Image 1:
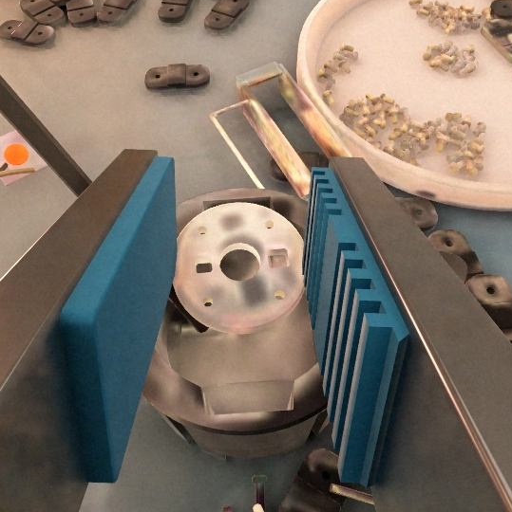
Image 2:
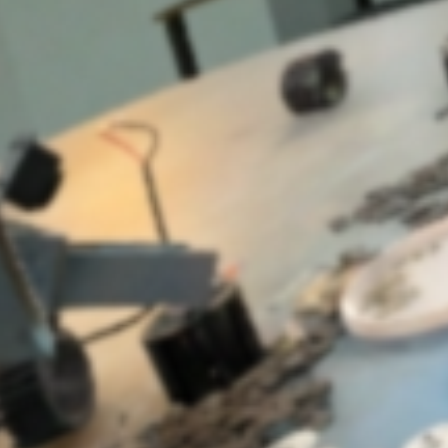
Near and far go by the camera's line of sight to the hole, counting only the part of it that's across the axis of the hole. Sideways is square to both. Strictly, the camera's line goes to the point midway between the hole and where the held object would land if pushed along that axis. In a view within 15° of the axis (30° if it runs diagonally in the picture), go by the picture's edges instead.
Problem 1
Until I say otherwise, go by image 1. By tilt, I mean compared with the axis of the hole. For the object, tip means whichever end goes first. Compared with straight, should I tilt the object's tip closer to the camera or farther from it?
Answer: Closer to the camera.

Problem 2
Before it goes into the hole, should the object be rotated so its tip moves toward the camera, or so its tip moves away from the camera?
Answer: It should be rotated so its tip moves toward the camera.

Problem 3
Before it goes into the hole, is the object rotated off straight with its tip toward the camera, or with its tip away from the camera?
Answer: It's rotated with its tip away from the camera.

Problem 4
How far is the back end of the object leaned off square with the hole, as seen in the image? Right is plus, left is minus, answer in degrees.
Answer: 3°

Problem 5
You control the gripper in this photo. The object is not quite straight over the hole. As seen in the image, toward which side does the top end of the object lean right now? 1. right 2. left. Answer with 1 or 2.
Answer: 1

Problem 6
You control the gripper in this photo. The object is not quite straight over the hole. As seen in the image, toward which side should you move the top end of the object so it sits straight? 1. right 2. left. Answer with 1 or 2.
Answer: 2

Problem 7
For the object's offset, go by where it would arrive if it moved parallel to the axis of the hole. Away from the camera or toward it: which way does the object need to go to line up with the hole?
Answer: toward
